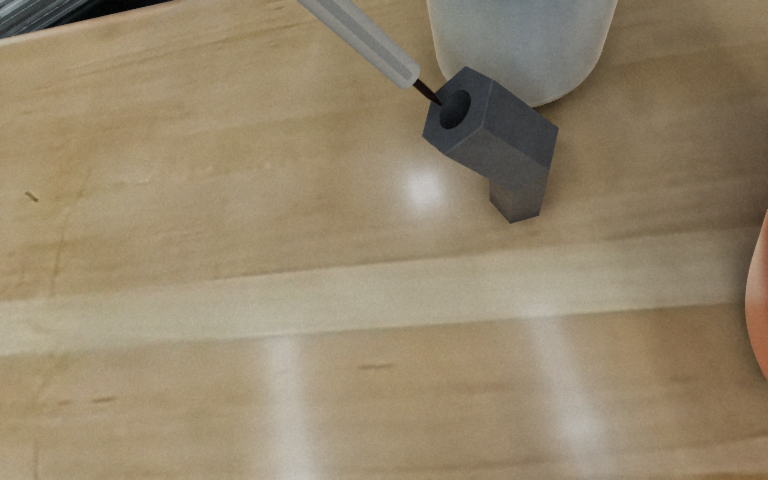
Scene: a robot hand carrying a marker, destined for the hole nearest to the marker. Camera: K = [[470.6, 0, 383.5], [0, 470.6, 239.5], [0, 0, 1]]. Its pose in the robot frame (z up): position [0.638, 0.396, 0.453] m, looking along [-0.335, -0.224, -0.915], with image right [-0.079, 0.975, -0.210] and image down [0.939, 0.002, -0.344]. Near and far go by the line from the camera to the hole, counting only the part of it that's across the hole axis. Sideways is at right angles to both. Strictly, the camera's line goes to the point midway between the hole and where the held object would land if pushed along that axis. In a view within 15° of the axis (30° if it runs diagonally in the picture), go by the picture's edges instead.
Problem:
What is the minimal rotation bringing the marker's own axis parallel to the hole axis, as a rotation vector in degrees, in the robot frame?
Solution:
[9, 1, 1]

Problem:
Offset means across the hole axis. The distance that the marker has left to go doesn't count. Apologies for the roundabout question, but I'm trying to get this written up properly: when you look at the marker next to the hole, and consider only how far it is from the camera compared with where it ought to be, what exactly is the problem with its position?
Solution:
It's too far from the camera

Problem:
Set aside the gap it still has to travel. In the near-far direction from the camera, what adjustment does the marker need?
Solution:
Move it nearer the camera.

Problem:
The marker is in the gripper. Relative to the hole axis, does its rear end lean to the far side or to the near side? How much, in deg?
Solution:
near side, 5°

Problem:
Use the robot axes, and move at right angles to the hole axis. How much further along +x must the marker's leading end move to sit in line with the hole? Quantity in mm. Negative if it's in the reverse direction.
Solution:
2

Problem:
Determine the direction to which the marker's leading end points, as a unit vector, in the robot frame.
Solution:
[0.01, 0.48, -0.88]

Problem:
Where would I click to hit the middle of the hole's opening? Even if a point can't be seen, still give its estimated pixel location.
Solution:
(454, 109)

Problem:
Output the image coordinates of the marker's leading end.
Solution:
(440, 104)

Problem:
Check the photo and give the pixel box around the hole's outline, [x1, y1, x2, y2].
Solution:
[439, 89, 470, 129]

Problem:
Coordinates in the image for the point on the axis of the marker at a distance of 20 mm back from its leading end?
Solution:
(399, 67)

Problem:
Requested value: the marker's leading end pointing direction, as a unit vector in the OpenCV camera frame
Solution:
[0.65, 0.31, 0.69]

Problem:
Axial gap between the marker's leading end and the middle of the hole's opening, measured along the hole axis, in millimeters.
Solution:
3 mm

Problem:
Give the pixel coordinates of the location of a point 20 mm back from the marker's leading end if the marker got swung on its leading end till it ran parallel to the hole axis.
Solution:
(391, 74)

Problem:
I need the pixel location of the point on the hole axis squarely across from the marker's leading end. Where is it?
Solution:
(448, 106)

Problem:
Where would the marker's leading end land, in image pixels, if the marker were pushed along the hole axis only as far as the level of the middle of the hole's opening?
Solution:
(446, 108)
